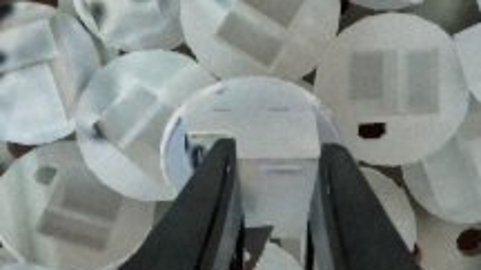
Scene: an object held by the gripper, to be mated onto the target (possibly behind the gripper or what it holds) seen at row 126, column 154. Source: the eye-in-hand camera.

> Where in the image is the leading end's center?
(251,150)
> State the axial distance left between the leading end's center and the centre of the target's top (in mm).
16 mm
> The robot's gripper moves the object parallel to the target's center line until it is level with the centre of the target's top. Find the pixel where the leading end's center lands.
(249,124)
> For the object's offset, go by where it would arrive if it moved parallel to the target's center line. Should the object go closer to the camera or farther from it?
Farther
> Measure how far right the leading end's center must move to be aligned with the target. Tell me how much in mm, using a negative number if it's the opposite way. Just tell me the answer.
-20
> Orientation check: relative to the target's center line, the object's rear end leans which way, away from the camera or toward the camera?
Away
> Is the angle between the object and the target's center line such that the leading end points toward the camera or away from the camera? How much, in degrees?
Toward, 16.2°
